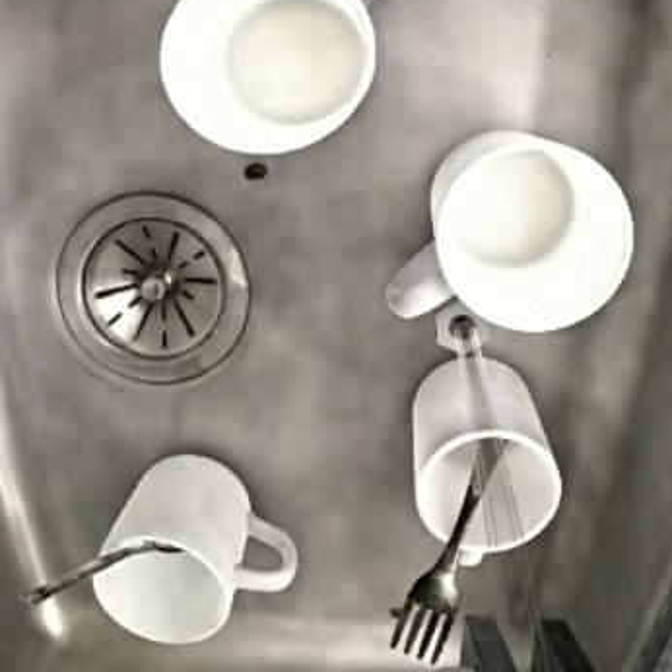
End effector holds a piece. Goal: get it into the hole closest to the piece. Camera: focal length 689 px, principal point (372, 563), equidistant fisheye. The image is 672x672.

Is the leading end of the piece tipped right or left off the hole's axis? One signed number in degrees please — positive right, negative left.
1
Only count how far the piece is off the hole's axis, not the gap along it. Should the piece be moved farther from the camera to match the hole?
No
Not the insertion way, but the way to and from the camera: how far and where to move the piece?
2 mm closer to the camera
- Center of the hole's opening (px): (462, 327)
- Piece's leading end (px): (464, 332)
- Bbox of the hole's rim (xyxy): [448, 315, 476, 340]
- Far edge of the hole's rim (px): (465, 340)
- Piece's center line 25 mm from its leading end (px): (469, 353)
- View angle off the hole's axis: 21°
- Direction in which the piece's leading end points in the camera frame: [0.04, -0.65, 0.76]
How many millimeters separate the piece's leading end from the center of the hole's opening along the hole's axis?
Can't tell exactly from this far: roughly 0 to 16 mm. A closer look would help.
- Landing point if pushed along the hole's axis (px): (464, 331)
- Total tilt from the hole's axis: 1°
